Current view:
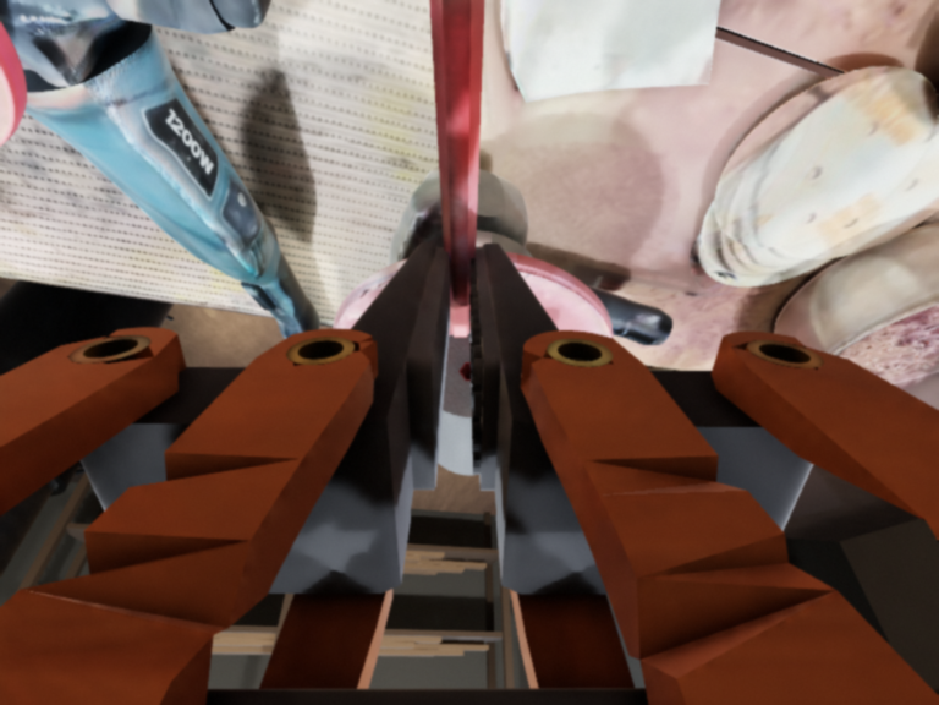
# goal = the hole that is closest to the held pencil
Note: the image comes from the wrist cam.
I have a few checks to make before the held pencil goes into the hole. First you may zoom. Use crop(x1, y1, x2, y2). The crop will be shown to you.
crop(340, 250, 570, 480)
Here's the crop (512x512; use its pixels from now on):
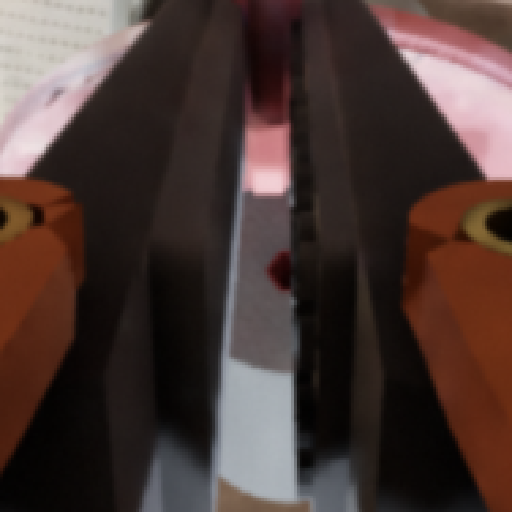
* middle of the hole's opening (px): [294, 271]
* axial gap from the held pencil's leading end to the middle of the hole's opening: 33.4 mm
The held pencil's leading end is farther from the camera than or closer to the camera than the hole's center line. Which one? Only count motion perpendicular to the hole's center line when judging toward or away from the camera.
closer
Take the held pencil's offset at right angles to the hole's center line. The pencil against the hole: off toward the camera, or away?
toward the camera
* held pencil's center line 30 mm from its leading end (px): [267, 29]
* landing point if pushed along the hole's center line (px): [268, 306]
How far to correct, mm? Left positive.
-4.2 mm
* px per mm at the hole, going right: 5.9
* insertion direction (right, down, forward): [-0.02, 0.61, 0.79]
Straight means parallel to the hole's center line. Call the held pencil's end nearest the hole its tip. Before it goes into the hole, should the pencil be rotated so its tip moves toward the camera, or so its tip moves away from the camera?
It should be rotated so its tip moves toward the camera.
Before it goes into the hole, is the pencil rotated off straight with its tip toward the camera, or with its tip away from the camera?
It's rotated with its tip away from the camera.
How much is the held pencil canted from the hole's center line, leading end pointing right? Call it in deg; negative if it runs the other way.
0
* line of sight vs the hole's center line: 35°
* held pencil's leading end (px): [268, 173]
